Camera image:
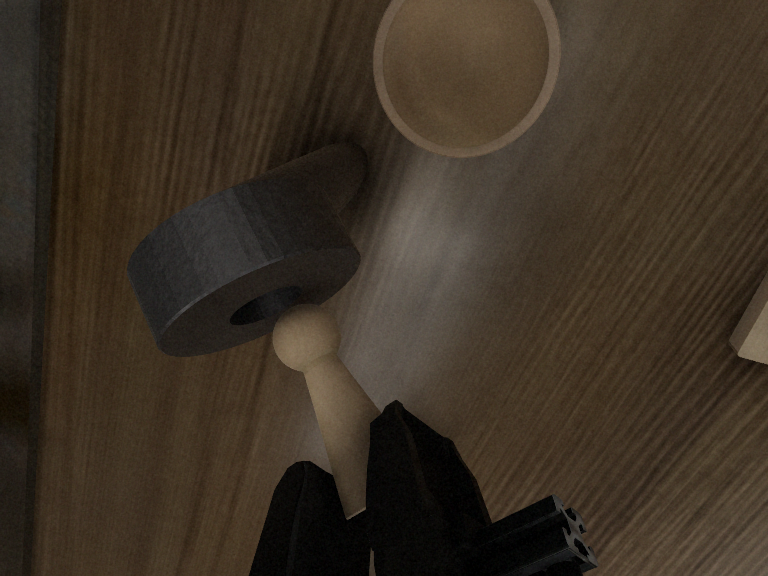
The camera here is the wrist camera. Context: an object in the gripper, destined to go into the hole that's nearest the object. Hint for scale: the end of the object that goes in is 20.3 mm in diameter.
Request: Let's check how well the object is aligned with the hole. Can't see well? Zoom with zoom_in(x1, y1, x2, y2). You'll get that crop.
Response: zoom_in(160, 240, 440, 520)
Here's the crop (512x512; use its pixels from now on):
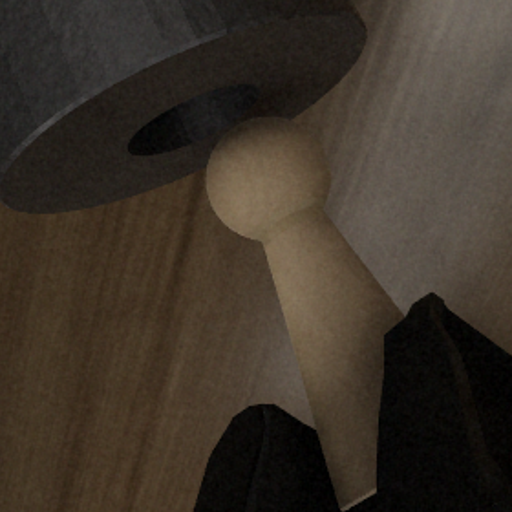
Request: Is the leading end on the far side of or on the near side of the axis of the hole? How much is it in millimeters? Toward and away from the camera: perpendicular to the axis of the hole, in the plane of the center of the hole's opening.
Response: 5.3 mm to the far side
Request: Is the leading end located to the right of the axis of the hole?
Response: yes
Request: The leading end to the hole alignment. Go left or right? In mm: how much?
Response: 6.5 mm left
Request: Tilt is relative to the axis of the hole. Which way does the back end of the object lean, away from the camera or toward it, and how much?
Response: Toward the camera, 7 degrees.
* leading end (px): (243, 127)
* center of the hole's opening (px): (195, 120)
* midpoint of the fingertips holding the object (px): (389, 391)
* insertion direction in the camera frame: [-0.47, -0.85, 0.22]
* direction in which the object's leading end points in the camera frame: [-0.48, -0.81, 0.33]
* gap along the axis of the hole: 3.0 mm
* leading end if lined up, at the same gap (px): (203, 136)
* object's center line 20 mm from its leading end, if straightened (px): (295, 233)
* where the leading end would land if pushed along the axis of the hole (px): (235, 111)
